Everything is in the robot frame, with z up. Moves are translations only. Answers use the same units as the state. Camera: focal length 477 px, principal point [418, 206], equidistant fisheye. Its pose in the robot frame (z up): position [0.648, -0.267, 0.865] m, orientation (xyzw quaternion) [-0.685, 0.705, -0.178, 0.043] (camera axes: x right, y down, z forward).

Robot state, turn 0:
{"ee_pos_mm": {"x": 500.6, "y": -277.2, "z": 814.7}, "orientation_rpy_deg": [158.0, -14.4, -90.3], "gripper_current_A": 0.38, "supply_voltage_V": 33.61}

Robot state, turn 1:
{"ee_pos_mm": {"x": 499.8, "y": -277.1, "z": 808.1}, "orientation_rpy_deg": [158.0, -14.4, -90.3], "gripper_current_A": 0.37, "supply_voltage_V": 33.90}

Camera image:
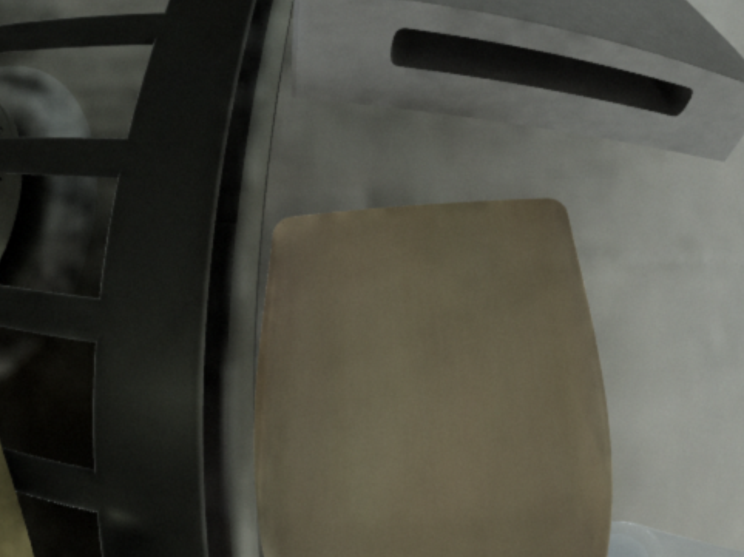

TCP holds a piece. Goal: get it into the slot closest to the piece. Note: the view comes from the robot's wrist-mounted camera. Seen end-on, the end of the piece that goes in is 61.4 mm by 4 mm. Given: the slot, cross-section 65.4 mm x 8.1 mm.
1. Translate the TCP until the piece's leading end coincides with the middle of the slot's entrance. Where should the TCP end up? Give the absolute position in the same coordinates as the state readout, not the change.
{"x": 519.9, "y": -302.3, "z": 829.0}
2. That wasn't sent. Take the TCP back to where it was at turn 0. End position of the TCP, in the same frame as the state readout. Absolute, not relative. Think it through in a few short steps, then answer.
Now at {"x": 499.8, "y": -277.1, "z": 808.1}
Move by {"x": 0.8, "y": -0.1, "z": 6.6}
x: 499.8 + 0.8 = 500.6
y: -277.1 - 0.1 = -277.2
z: 808.1 + 6.6 = 814.7
Final answer: {"x": 500.6, "y": -277.2, "z": 814.7}
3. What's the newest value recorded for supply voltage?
33.90 V
